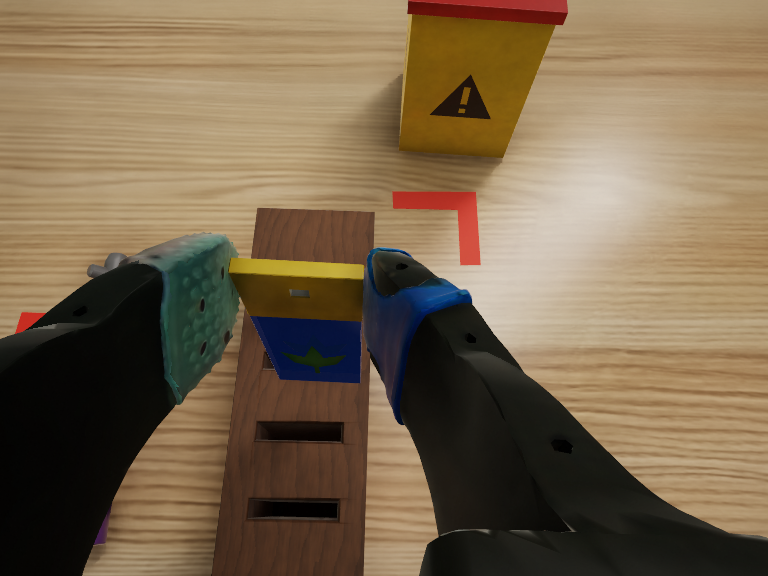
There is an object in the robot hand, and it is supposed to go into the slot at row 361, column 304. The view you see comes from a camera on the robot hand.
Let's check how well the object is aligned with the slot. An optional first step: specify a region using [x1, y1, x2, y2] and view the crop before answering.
[170, 260, 400, 490]
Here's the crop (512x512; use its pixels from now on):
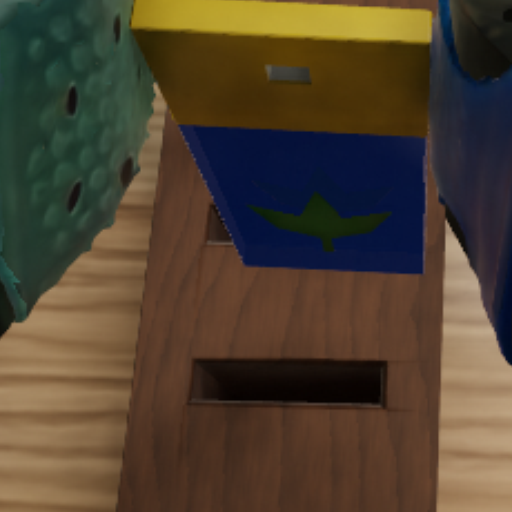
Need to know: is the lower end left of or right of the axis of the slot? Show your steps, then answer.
Lower end at (334, 260), slot at (299, 225)
Gap along the axis ≈ 14.6 mm
Pushed straight in, it lands at (341, 281)
Its miss has a component of 45.4 px right
Scale that way ≈ 6.45 px/mm
Offset = 45.4 / 6.45 = 7.0 mm
Answer: right
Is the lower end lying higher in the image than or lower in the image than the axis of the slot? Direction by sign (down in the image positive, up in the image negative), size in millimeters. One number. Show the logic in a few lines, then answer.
Lower end at (334, 260), slot at (299, 225)
Gap along the axis ≈ 14.6 mm
Pushed straight in, it lands at (341, 281)
Its miss has a component of 55.5 px down in the image
Scale that way ≈ 6.34 px/mm
Offset = 55.5 / 6.34 = 8.8 mm
Answer: 8.8
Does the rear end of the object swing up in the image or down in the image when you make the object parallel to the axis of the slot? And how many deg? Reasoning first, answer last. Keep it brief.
Lower end at (334, 260)
50 mm back along its center line: (306, 129)
If it were straight, that would be at (300, 152)
The difference has a component of 23.2 px up in the image
At about 9.03 px/mm, that's 23.2 / 9.03 = 2.6 mm
Its rear end leans asin(2.6 / 50) = 3° that way, so its lower end points down in the image
Answer: 3° down
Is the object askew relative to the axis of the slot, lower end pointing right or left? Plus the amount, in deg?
1° left
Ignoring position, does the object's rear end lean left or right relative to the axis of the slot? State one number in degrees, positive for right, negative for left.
1
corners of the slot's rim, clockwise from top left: (208, 203), (392, 208), (390, 248), (204, 243)
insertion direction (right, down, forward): [-0.04, 0.38, 0.93]
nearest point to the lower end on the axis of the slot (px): (289, 200)
